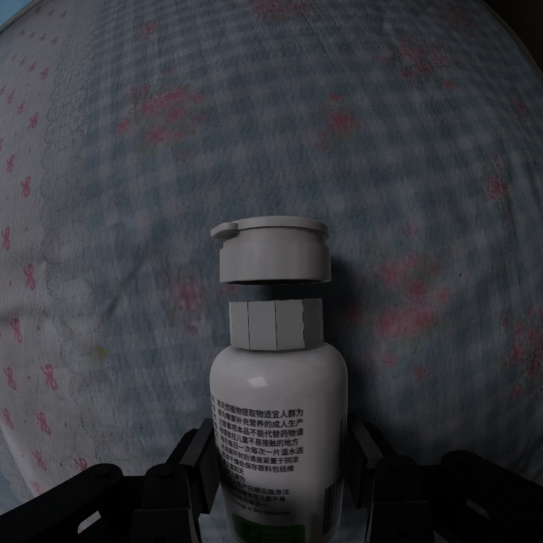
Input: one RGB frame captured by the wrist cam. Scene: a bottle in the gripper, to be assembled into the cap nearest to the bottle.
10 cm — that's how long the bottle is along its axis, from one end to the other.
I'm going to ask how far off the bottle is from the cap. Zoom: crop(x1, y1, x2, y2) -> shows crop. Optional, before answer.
crop(120, 213, 450, 543)
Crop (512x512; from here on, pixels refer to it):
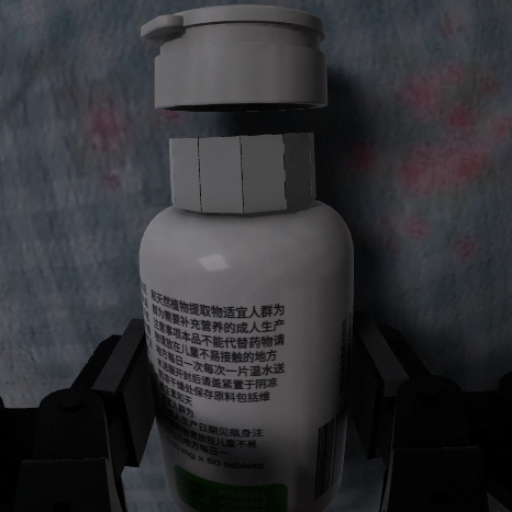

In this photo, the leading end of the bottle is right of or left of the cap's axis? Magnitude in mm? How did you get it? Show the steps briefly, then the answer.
Leading end at [241, 135], cap at [241, 108]
Gap along the axis ≈ 6.1 mm
Pushed straight in, it lands at [240, 108]
Its miss has a component of 0.6 px left
Scale that way ≈ 4.5 px/mm
Offset = 0.6 / 4.5 = 0.1 mm
Answer: Left, 0.1 mm

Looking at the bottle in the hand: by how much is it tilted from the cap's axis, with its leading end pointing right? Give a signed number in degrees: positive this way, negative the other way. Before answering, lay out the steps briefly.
Leading end at [241, 135]
50 mm back along its center line: [248, 340]
If it were straight, that would be at [244, 339]
The difference has a component of 4.1 px right
At about 4.18 px/mm, that's 4.1 / 4.18 = 1.0 mm
Its rear end leans asin(1.0 / 50) = 1° that way, so its leading end points left
Answer: -1

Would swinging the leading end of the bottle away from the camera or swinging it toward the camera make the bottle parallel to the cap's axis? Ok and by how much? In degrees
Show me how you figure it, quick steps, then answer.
Leading end at [241, 135]
50 mm back along its center line: [248, 340]
If it were straight, that would be at [244, 339]
The difference has a component of 1.0 px toward the camera
At about 1.84 px/mm, that's 1.0 / 1.84 = 0.5 mm
Its rear end leans asin(0.5 / 50) = 1° that way, so its leading end points away from the camera
Answer: Toward, 1°

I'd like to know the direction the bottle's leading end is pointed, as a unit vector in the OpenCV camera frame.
[-0.04, -0.99, 0.10]

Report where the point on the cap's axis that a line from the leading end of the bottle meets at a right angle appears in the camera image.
[241, 135]
